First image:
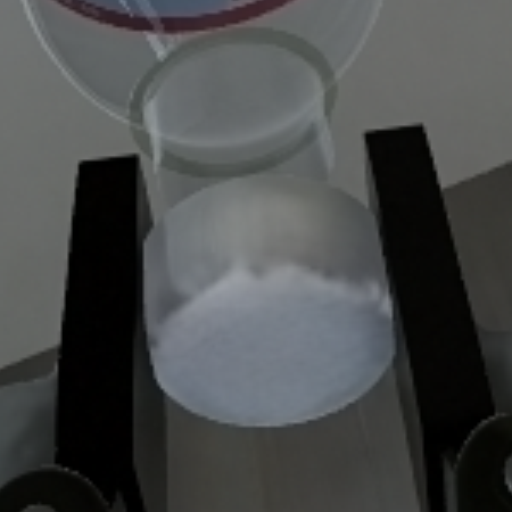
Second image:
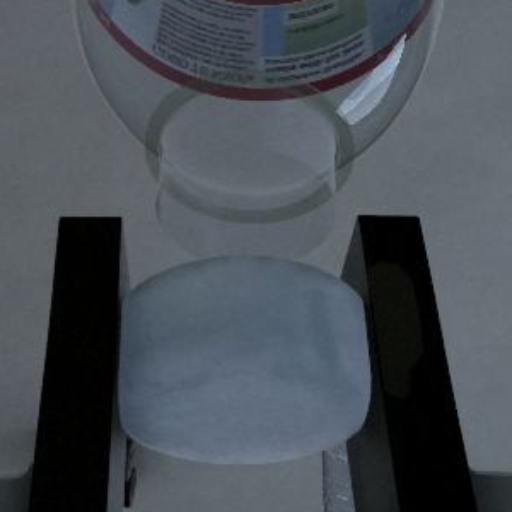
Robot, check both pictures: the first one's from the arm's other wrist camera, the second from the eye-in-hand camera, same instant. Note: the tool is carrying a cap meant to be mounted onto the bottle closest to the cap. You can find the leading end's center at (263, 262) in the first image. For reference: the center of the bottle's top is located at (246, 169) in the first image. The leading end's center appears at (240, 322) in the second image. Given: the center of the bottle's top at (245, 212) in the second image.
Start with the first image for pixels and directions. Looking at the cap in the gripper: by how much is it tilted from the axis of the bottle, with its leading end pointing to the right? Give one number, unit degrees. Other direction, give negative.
4
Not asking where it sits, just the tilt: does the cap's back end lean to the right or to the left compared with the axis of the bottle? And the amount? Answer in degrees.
4 degrees left
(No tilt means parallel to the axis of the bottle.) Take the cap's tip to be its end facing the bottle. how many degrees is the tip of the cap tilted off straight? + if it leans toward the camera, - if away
-5°
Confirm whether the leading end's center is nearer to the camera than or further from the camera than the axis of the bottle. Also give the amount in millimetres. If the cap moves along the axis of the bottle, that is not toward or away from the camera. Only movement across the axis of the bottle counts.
2.0 mm nearer
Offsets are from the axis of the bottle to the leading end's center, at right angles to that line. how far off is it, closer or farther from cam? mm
closer, 2.0 mm
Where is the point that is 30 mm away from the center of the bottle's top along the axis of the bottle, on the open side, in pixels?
(291, 398)
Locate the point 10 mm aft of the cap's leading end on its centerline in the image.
(271, 338)
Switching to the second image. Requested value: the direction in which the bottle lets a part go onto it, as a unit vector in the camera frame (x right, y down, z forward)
[0.07, -0.71, 0.70]
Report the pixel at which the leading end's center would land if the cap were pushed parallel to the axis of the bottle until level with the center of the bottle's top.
(245, 223)
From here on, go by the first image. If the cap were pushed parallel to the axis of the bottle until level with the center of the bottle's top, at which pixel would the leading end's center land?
(243, 158)
